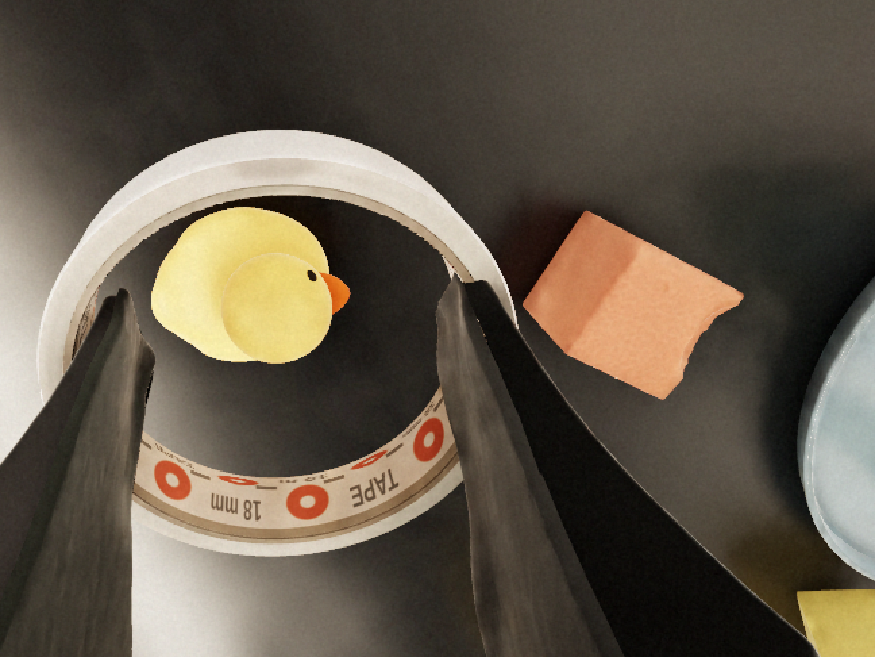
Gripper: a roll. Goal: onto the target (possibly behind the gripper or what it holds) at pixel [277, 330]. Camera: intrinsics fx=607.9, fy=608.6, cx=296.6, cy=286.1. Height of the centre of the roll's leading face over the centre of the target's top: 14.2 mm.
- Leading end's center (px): [280, 340]
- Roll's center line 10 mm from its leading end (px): [283, 367]
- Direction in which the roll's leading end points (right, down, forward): [-0.08, -0.45, 0.89]
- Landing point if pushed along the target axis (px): [278, 313]
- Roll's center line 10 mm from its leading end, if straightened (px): [282, 363]
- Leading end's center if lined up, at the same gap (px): [278, 358]
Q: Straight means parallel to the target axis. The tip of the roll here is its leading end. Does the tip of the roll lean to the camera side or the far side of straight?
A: It leans to the camera side, by 5.7°.
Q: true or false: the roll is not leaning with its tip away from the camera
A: true
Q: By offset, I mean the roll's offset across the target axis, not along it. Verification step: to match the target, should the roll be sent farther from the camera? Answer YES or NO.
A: YES
